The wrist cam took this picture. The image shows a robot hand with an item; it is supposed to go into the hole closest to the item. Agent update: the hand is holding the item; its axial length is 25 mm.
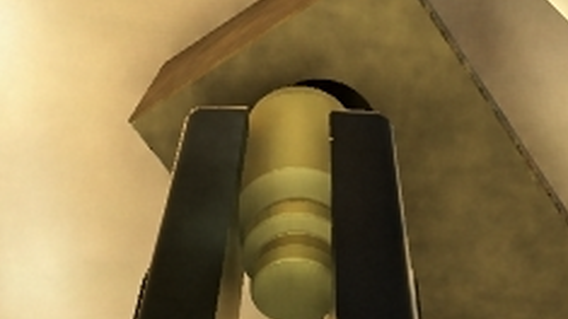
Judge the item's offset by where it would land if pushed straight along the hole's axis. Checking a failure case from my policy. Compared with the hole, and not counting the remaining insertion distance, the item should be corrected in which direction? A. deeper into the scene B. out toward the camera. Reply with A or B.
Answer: A
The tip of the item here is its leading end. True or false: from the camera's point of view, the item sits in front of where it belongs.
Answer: True
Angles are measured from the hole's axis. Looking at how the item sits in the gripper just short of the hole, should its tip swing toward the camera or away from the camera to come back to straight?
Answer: Its tip should swing 10° away from the camera.
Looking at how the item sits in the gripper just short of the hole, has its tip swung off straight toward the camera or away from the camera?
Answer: Its tip has swung 10° toward the camera.
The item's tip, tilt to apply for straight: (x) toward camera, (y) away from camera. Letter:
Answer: y
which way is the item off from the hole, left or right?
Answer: left
